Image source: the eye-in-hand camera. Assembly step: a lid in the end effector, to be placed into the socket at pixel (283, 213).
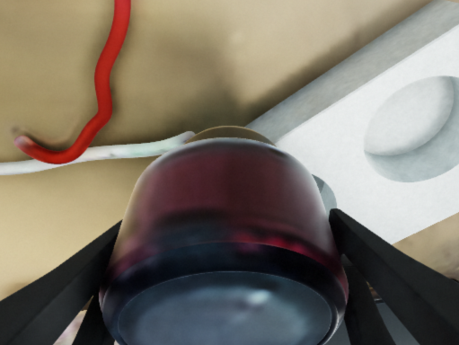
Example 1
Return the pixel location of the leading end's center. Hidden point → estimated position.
(229, 167)

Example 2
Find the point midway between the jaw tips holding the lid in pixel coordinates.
(231, 227)

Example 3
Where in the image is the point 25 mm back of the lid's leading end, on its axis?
(229, 212)

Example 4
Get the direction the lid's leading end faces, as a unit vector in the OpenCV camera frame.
[-0.04, -0.54, 0.84]

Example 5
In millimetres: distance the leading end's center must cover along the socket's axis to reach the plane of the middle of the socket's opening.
3.8 mm

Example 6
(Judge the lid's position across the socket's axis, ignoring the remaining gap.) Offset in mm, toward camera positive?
35.4 mm

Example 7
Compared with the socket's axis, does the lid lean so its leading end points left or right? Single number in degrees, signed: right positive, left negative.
1

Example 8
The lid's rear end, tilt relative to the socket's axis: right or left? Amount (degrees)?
1° left

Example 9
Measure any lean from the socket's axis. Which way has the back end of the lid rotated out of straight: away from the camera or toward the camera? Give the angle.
Away from the camera, 4°

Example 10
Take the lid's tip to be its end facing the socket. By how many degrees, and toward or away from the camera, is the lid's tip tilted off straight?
4 degrees, toward the camera.

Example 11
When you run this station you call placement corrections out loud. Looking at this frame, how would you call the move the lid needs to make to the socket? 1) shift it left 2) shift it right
2

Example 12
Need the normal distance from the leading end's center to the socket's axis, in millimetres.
41.8
